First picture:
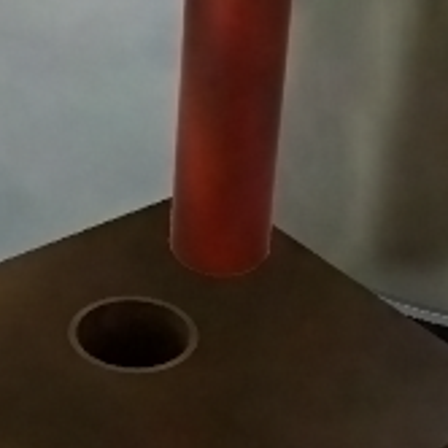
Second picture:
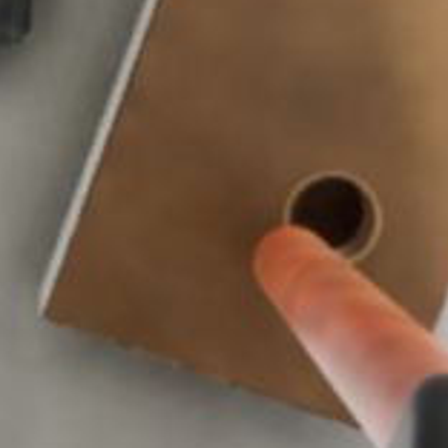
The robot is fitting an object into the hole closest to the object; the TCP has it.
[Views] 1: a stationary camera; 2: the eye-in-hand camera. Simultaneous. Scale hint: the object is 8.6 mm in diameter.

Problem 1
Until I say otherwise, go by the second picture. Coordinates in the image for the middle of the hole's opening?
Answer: [332, 219]

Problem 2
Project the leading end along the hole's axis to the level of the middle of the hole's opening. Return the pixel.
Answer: [284, 254]

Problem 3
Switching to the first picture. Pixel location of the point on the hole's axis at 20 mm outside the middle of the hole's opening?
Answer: [144, 136]

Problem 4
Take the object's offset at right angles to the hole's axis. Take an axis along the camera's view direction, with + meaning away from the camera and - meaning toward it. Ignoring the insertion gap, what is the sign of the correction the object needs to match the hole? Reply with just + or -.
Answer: -

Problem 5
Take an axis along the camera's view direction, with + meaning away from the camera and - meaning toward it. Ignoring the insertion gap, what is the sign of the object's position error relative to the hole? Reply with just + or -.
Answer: +

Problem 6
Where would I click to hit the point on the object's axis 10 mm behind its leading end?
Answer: [226, 150]

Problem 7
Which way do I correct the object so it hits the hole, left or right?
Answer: left

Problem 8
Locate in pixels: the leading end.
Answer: [219, 248]

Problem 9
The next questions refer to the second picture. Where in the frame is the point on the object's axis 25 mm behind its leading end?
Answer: [311, 285]

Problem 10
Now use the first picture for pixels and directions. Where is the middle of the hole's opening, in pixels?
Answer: [133, 333]

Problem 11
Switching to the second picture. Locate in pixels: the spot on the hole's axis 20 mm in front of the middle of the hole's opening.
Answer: [352, 237]

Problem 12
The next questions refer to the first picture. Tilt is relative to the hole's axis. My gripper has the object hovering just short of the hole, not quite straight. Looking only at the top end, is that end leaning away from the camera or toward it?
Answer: Toward the camera.

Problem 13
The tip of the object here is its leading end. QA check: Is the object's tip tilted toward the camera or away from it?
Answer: The tip is tilted 2° away from the camera.

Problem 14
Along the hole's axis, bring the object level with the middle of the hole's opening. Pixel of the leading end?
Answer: [212, 332]

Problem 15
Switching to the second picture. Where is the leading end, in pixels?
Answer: [291, 263]
